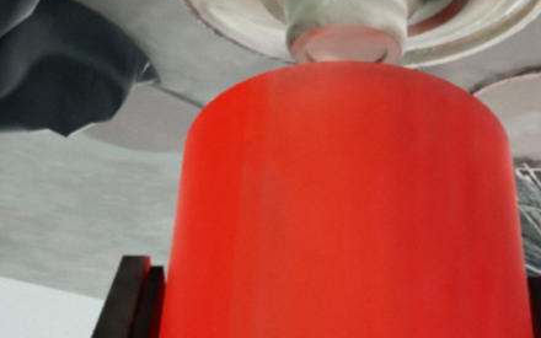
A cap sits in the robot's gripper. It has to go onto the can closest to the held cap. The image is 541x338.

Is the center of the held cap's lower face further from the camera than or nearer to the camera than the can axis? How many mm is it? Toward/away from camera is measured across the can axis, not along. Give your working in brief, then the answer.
Leading end at [346, 167], can at [346, 52]
Gap along the axis ≈ 20.4 mm
Pushed straight on, it lands at [346, 62]
Its miss has a component of 10.1 px further from the camera
Scale that way ≈ 2.59 px/mm
Offset = 10.1 / 2.59 = 3.9 mm
Answer: further, 3.9 mm
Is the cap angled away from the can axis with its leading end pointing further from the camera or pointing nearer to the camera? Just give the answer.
further
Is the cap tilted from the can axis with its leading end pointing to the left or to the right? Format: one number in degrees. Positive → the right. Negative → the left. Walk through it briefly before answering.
Leading end at [346, 167]
20 mm back along its center line: [345, 270]
If it were straight, that would be at [345, 281]
The difference has a component of 0.3 px to the left
At about 6.19 px/mm, that's 0.3 / 6.19 = 0.0 mm
Its tail end leans asin(0.0 / 20) = 0° that way
Answer: 0
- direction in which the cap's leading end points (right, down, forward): [0.04, -0.78, 0.63]
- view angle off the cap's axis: 56°
